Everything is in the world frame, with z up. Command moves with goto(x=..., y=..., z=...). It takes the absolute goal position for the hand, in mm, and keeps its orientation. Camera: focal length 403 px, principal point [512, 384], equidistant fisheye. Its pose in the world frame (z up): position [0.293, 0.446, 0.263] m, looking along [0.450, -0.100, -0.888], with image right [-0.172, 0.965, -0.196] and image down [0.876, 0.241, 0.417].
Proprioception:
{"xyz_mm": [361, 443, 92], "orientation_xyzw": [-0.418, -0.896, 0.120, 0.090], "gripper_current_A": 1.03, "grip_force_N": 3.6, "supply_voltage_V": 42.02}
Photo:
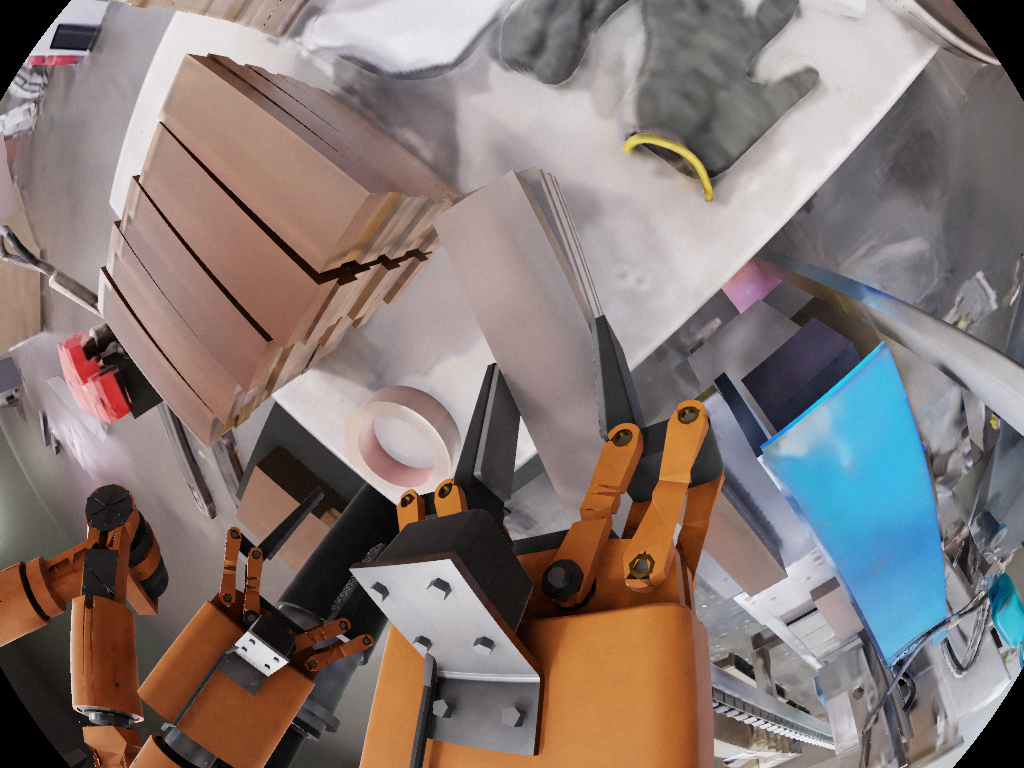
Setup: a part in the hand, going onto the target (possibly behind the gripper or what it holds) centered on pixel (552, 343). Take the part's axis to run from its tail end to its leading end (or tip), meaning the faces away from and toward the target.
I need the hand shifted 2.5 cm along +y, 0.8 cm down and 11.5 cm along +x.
goto(x=476, y=468, z=84)
